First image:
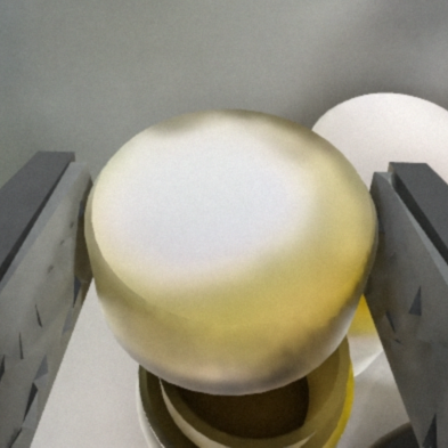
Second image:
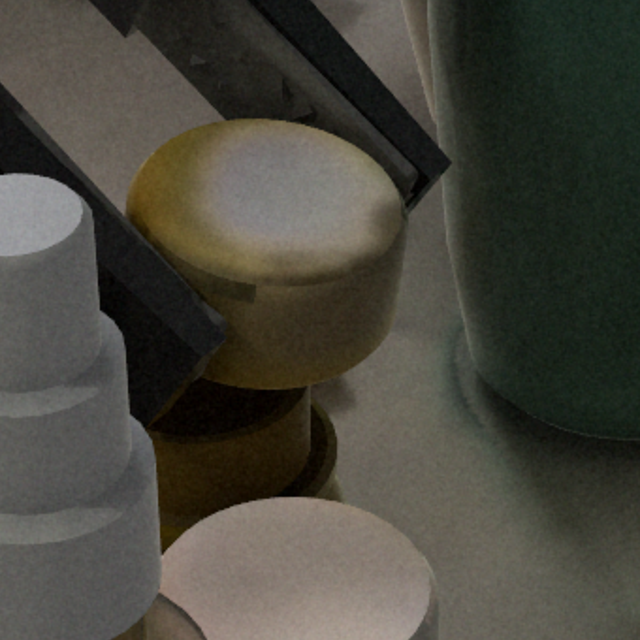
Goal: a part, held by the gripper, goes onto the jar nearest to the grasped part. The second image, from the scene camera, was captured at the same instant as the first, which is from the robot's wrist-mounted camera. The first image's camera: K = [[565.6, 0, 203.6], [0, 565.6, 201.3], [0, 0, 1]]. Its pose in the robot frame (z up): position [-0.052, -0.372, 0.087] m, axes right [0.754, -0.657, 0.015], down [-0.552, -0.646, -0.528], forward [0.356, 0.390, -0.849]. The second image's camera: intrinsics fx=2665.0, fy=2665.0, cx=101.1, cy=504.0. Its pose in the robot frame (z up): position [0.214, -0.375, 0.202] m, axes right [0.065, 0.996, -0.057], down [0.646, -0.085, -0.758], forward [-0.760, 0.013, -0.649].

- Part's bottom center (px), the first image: (226, 274)
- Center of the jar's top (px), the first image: (252, 346)
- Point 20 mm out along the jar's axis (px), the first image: (269, 287)
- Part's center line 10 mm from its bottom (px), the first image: (229, 225)
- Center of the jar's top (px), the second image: (197, 372)
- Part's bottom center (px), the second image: (255, 298)
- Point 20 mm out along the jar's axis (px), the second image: (191, 230)
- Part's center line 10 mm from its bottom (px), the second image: (264, 230)
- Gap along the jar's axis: 10.5 mm
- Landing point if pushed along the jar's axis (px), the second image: (257, 371)
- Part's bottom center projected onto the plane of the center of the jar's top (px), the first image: (222, 305)

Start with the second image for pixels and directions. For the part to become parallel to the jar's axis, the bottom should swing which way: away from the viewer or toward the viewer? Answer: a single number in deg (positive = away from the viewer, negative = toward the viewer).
-4.6

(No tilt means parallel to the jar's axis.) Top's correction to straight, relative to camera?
4.6° away from the camera.

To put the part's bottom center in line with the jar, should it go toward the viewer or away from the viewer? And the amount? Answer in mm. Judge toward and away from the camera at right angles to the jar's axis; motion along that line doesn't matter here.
Away, 0.3 mm

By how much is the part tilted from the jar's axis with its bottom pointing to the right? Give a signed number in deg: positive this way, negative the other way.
-6.9

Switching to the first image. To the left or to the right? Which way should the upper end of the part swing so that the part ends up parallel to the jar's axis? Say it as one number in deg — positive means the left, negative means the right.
-2.1
